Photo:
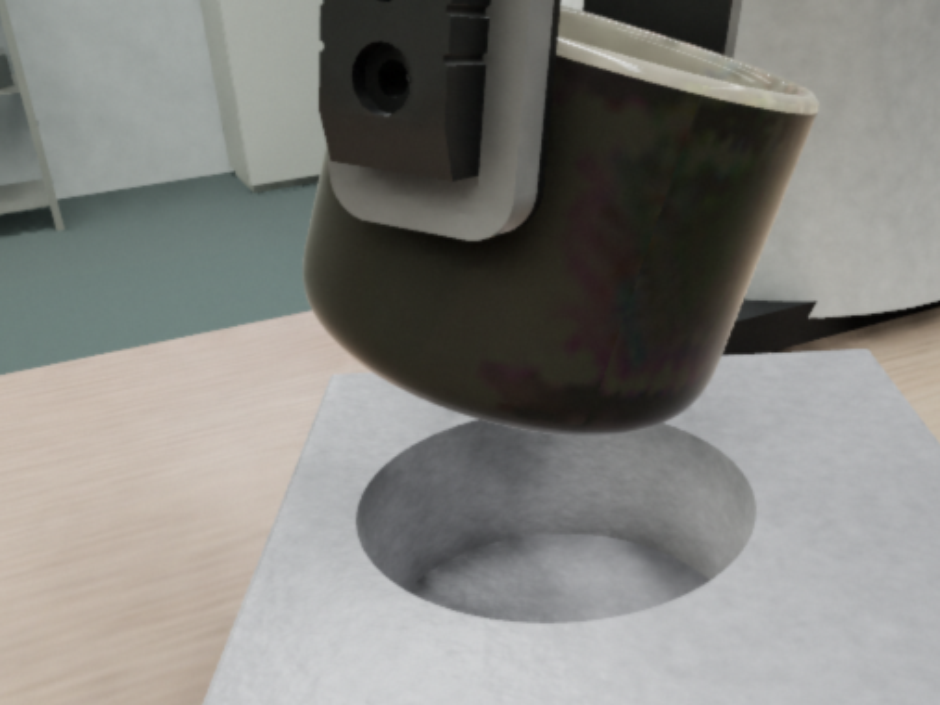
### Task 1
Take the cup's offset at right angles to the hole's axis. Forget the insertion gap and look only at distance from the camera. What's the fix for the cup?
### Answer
Move it away from the camera.

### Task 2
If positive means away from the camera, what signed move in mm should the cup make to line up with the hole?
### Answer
+2.0 mm

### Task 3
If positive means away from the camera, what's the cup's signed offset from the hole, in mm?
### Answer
-2.0 mm

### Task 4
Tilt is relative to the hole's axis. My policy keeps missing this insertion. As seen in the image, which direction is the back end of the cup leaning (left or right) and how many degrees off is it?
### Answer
Right, 18.7 degrees

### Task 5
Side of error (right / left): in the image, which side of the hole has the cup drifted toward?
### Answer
Left
